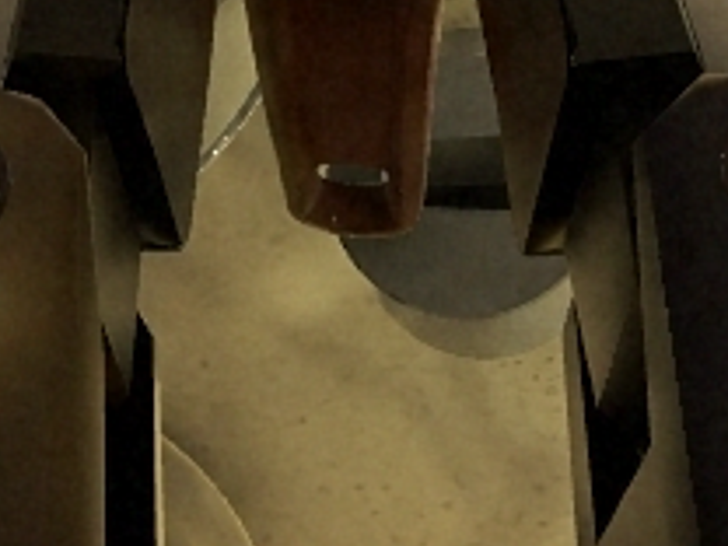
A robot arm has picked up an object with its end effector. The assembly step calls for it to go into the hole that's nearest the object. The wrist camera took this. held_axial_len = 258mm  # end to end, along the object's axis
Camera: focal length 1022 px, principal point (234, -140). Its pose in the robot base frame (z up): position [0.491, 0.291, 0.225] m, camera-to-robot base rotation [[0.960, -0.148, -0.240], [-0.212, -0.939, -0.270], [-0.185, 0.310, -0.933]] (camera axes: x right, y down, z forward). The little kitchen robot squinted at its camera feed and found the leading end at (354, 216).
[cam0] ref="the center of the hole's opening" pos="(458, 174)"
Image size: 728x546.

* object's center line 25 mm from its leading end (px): (352, 156)
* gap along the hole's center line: 14.3 mm
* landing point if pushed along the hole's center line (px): (371, 244)
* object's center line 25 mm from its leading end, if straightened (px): (320, 157)
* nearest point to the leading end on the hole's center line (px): (448, 142)

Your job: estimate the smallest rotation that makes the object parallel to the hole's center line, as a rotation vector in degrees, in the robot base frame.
[0, -6, 8]

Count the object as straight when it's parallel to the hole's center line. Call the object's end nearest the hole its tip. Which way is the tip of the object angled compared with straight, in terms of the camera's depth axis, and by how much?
Away from the camera, 4°

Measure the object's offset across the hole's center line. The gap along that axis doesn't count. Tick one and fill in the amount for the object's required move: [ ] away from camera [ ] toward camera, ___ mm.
Away from camera, 5.1 mm

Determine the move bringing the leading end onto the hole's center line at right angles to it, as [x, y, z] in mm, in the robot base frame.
[15.6, 6.2, -8.9]

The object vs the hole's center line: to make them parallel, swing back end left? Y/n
yes

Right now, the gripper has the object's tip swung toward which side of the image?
Left

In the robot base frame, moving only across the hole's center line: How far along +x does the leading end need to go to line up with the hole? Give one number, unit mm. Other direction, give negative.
15.6
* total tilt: 10°
